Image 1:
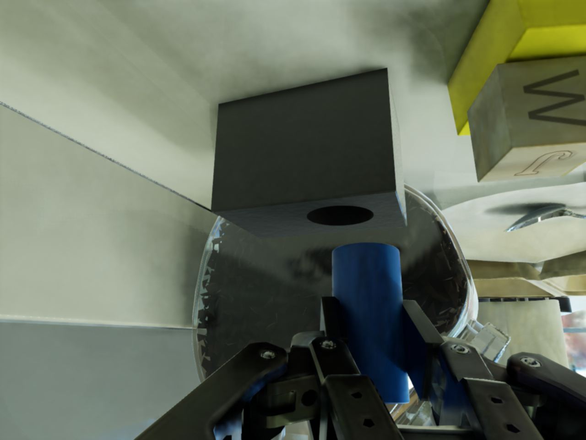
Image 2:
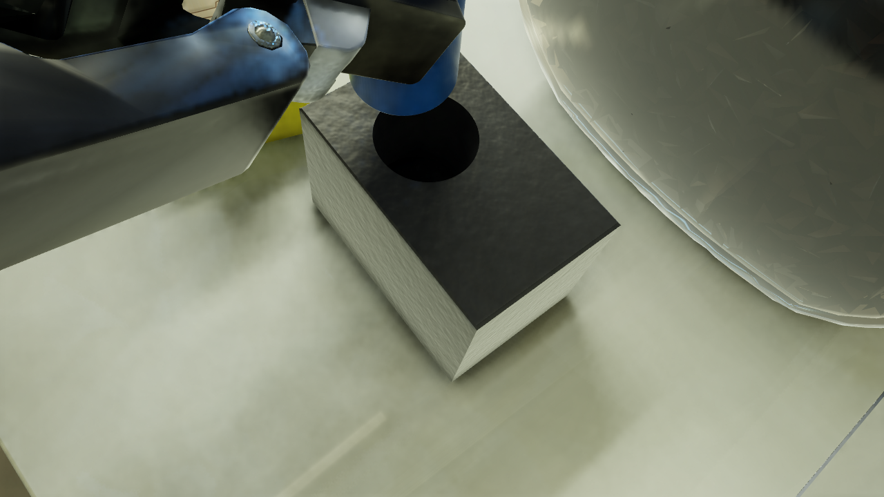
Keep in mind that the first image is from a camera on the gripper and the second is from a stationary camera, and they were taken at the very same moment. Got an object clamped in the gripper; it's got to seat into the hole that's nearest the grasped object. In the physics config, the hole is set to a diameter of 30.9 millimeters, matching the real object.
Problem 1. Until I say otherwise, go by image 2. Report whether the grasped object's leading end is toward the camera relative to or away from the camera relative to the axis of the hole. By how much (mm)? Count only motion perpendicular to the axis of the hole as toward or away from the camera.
Away, 7.5 mm
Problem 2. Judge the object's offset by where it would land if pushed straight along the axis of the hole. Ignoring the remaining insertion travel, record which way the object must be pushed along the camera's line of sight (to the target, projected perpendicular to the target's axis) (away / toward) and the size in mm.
Toward, 7.5 mm
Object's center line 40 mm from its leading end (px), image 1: (368, 347)
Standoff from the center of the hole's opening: 17.9 mm
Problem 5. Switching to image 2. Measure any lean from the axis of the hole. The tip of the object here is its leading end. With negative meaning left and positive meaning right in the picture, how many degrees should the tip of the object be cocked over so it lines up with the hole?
-3°
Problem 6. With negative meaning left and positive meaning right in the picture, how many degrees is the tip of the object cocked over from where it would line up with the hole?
3°
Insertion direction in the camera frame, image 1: [0.01, -0.96, 0.29]
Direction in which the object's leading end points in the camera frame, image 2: [-0.04, 0.38, 0.92]
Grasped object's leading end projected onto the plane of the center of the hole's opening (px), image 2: (400, 110)
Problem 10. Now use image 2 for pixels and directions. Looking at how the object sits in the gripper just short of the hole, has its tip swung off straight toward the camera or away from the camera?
Its tip has swung 3° away from the camera.
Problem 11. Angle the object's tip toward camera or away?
toward
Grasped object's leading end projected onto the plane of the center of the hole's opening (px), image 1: (363, 213)
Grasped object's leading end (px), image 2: (403, 70)
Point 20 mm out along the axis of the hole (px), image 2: (432, 91)
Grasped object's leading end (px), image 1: (365, 252)
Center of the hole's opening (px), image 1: (339, 216)
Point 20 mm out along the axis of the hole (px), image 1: (341, 258)
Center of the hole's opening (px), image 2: (426, 135)
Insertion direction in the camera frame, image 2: [-0.10, 0.42, 0.90]
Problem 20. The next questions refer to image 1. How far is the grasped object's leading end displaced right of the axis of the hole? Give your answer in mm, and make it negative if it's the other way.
10.7
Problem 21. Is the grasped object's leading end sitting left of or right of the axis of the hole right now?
Right
